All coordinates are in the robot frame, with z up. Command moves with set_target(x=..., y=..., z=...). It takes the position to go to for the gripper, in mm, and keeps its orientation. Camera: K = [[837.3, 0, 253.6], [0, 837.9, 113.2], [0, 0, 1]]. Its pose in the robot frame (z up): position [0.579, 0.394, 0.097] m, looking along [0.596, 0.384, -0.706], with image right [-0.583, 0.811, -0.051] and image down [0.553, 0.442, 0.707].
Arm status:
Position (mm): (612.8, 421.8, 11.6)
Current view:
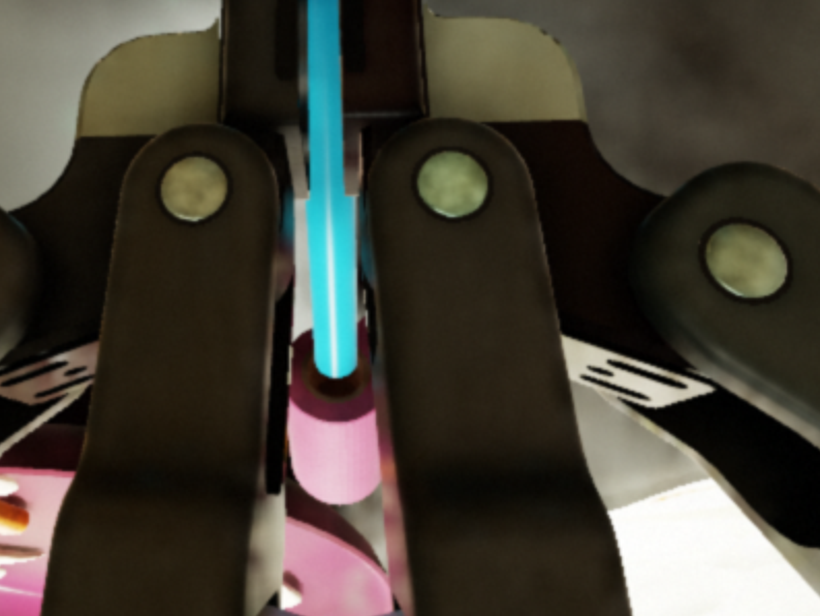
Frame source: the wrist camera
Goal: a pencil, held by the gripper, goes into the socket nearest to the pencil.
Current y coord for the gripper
421.8 mm
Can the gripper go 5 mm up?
set_target(x=612.8, y=421.8, z=16.6)
